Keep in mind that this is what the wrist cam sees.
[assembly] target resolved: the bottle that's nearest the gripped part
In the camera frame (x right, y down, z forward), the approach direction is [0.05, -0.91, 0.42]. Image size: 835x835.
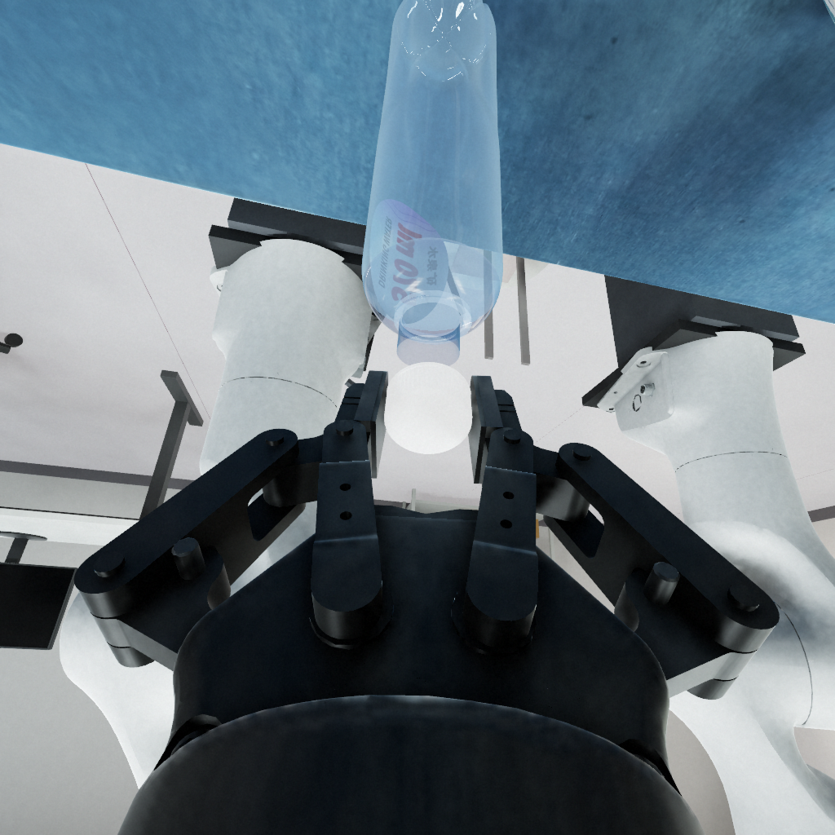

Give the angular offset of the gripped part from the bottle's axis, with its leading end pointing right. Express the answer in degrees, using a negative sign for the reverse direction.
-1
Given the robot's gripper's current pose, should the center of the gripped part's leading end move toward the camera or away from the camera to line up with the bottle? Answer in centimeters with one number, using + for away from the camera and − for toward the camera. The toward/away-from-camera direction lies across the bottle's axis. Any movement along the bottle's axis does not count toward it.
0.0
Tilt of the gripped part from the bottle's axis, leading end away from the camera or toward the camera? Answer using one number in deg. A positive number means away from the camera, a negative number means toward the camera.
+26
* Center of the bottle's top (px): x=432, y=322
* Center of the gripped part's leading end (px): x=428, y=398
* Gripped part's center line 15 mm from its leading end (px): x=428, y=423
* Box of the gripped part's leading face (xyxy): [385, 361, 470, 430]
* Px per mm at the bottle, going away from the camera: 1.5
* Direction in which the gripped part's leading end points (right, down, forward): [0.03, -0.63, 0.78]
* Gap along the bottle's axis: 3.4 cm
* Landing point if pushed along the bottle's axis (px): x=432, y=323
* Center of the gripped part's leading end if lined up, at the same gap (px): x=429, y=397
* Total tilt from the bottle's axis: 26 deg
